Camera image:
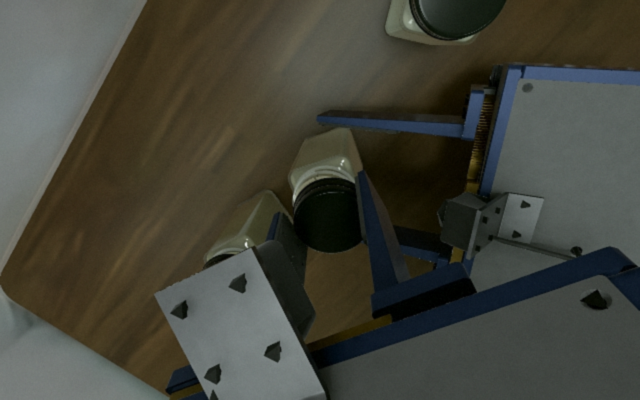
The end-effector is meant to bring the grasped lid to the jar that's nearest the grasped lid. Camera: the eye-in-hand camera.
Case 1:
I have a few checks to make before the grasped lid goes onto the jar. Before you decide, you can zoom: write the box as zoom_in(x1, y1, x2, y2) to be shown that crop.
zoom_in(240, 160, 400, 320)
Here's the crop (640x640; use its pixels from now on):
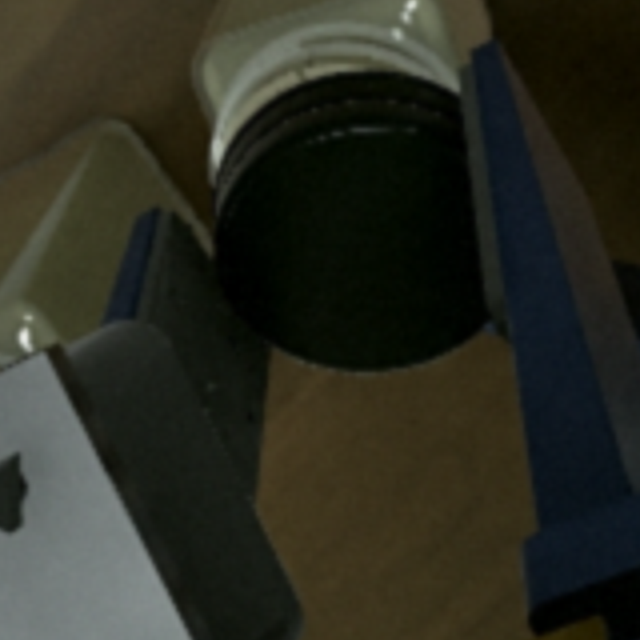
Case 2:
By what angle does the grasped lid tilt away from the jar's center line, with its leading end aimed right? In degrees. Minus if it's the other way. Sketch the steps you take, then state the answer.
Leading end at (366, 202)
10 mm back along its center line: (368, 245)
If it were straight, that would be at (362, 236)
The difference has a component of 7.2 px right
At about 7.76 px/mm, that's 7.2 / 7.76 = 0.9 mm
Its tail end leans asin(0.9 / 10) = 5° that way, so its leading end points left
Answer: -5
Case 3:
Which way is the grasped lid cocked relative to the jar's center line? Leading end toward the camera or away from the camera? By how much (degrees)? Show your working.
Leading end at (366, 202)
10 mm back along its center line: (368, 245)
If it were straight, that would be at (362, 236)
The difference has a component of 8.9 px away from the camera
At about 6.92 px/mm, that's 8.9 / 6.92 = 1.3 mm
Its tail end leans asin(1.3 / 10) = 7° that way, so its leading end points toward the camera
Answer: 7° toward
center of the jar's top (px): (340, 184)
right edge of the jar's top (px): (469, 200)
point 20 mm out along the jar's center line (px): (330, 250)
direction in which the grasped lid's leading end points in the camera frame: [0.00, -0.52, 0.85]
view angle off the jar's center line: 25°
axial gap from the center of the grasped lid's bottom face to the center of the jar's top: 5.2 mm
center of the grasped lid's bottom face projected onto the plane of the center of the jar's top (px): (368, 186)
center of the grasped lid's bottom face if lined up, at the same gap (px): (338, 200)
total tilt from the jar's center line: 9°
